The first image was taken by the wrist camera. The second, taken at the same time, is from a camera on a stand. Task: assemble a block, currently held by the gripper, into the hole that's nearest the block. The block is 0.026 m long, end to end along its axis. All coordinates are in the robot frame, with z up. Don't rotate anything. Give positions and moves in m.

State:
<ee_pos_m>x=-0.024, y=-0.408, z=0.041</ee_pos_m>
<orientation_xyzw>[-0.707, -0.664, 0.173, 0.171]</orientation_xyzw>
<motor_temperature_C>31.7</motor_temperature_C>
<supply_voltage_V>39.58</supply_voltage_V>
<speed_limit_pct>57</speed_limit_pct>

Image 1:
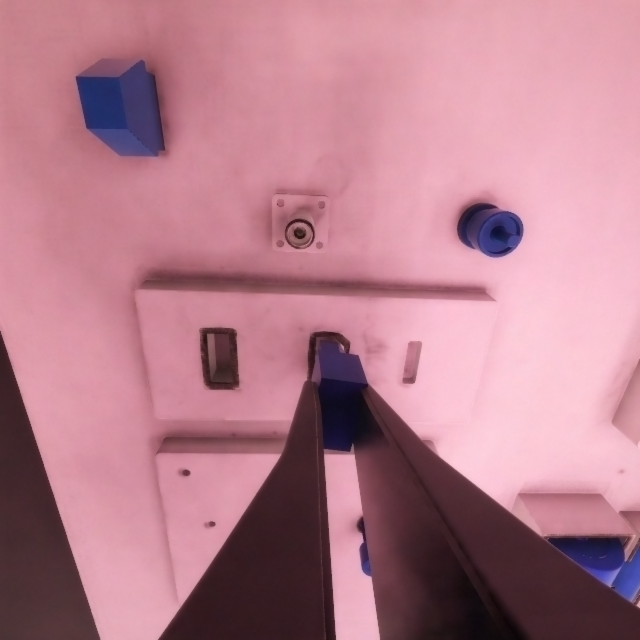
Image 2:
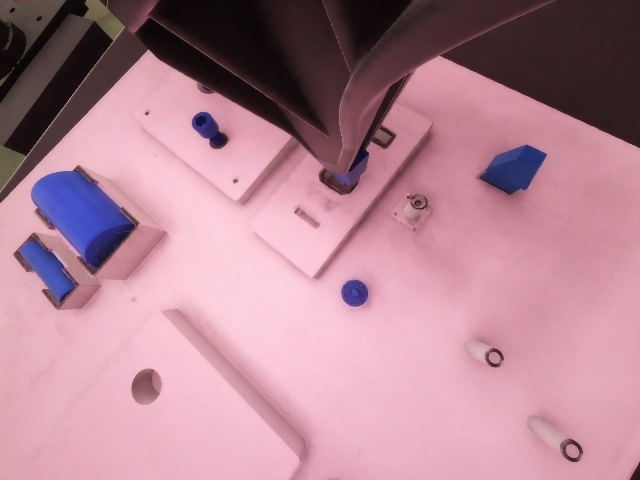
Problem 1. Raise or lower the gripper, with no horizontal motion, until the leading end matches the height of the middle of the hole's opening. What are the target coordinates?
x=-0.024, y=-0.408, z=0.032
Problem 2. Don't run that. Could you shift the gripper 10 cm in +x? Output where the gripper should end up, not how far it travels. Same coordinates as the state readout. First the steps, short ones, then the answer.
Now at x=-0.024, y=-0.408, z=0.041
Move by x=0.100, y=0.000, z=0.000
x: -0.024 + 0.100 = 0.076
y: -0.408 + 0.000 = -0.408
z: 0.041 + 0.000 = 0.041
=> x=0.076, y=-0.408, z=0.041
